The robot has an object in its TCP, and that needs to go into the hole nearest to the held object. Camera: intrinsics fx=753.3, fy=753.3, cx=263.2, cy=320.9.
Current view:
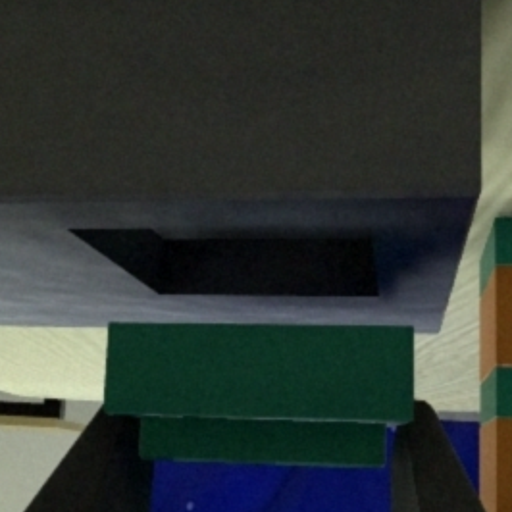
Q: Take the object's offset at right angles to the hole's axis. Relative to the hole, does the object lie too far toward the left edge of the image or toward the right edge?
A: It lies too far toward the right edge.
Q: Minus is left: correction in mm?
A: -4.3 mm
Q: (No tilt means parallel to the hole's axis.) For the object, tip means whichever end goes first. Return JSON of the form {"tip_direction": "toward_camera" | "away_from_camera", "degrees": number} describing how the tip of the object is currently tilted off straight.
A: {"tip_direction": "toward_camera", "degrees": 2}
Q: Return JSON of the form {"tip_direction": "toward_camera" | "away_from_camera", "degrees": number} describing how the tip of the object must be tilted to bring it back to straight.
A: {"tip_direction": "away_from_camera", "degrees": 2}
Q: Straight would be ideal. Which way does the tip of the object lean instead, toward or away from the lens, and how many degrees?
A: Toward the lens, 2°
